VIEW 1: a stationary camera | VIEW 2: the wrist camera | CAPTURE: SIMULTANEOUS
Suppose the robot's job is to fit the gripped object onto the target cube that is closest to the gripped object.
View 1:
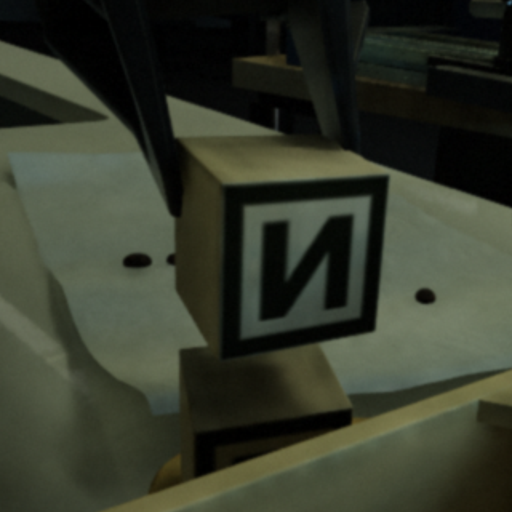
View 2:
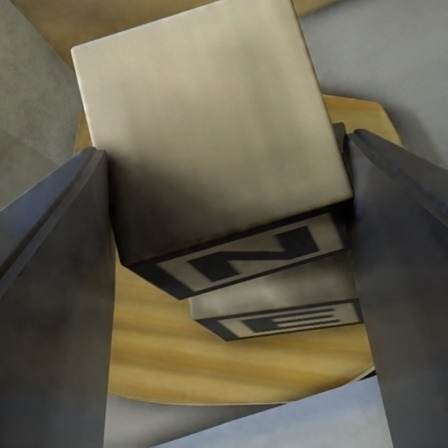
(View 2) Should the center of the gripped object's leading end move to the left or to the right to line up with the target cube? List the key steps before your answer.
Lower end at (245, 179), target cube at (268, 219)
Gap along the axis ≈ 15.6 mm
Pushed straight on, it lands at (260, 203)
Its miss has a component of 7.6 px to the left
Scale that way ≈ 6.12 px/mm
Offset = 7.6 / 6.12 = 1.2 mm
Answer: right

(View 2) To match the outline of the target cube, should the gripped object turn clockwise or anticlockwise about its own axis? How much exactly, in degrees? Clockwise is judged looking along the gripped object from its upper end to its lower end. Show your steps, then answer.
Across its lower end, its midline runs from (153, 207) to (338, 150)
Matched to the target cube, that would run from (151, 194) to (342, 164)
So it's rolled about 8° anticlockwise
Answer: clockwise, 8 deg

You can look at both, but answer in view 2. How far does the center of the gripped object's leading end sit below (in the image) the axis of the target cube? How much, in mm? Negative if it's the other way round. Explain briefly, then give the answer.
Lower end at (245, 179), target cube at (268, 219)
Gap along the axis ≈ 15.6 mm
Pushed straight on, it lands at (260, 203)
Its miss has a component of 16.4 px toward the top of the picture
Scale that way ≈ 6.05 px/mm
Offset = 16.4 / 6.05 = 2.7 mm
Answer: -2.7

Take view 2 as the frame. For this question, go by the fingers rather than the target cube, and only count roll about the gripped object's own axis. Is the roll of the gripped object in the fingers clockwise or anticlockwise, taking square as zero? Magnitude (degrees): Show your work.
Across its lower end, its midline runs from (153, 207) to (338, 150)
Square in the fingers, that would run from (150, 189) to (342, 169)
So it's rolled about 11° anticlockwise
Answer: anticlockwise, 11 deg
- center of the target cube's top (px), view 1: (262, 375)
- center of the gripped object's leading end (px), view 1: (272, 311)
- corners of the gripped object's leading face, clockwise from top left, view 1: (174, 290), (314, 271), (376, 332), (217, 364)
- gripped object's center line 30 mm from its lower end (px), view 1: (277, 158)
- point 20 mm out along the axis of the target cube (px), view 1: (265, 284)
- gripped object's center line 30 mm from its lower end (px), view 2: (208, 118)
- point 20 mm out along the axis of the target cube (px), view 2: (249, 189)
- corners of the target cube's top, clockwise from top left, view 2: (171, 148), (344, 119), (373, 296), (189, 321)
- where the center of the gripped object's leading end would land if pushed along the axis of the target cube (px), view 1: (270, 382)
